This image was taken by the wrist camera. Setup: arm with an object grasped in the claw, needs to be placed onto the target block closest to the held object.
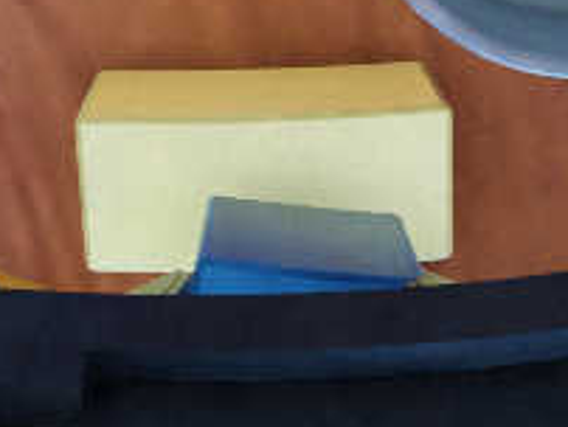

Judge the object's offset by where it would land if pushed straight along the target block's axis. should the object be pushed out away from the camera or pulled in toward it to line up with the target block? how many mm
pulled in toward the camera, 10.9 mm
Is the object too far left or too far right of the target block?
right
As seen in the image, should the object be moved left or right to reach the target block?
Left
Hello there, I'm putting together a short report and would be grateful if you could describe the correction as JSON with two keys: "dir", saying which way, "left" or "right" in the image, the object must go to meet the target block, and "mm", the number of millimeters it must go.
{"dir": "left", "mm": 3.2}
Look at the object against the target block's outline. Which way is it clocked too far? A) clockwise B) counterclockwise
A
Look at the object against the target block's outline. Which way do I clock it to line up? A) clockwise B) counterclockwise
B
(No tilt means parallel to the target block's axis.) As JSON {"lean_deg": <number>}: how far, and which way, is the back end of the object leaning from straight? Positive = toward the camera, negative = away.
{"lean_deg": 4}
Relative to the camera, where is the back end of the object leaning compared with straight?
Toward the camera
